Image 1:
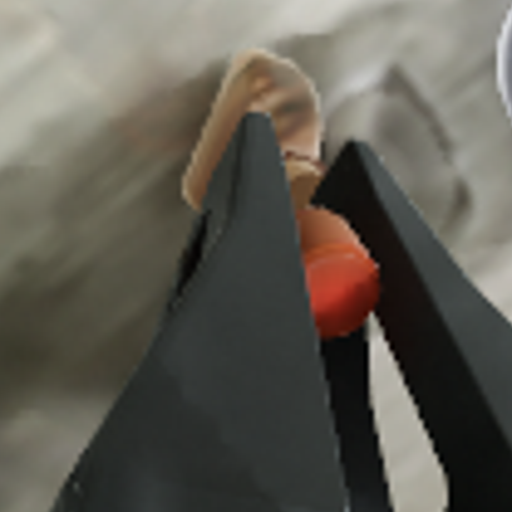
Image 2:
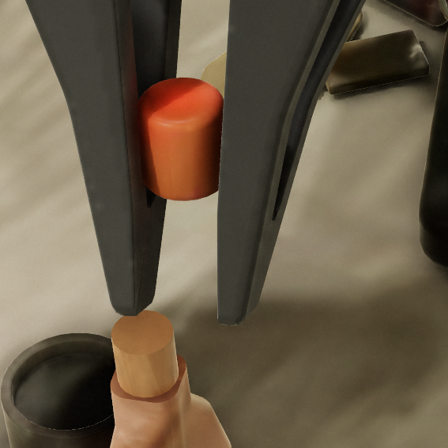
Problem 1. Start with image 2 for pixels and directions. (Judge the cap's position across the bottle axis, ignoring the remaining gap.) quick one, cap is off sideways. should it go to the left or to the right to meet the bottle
to the left
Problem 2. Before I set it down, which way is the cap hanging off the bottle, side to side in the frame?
Right
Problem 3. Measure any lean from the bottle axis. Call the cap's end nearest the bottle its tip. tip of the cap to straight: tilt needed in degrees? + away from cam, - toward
+4°
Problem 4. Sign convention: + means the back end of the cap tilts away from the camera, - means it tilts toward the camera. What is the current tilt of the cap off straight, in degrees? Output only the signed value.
+4
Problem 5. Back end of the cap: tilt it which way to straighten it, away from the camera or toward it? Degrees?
Toward the camera, 4°
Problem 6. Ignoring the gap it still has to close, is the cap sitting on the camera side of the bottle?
Yes
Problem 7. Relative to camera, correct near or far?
Far
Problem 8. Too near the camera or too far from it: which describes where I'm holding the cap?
Too near the camera.
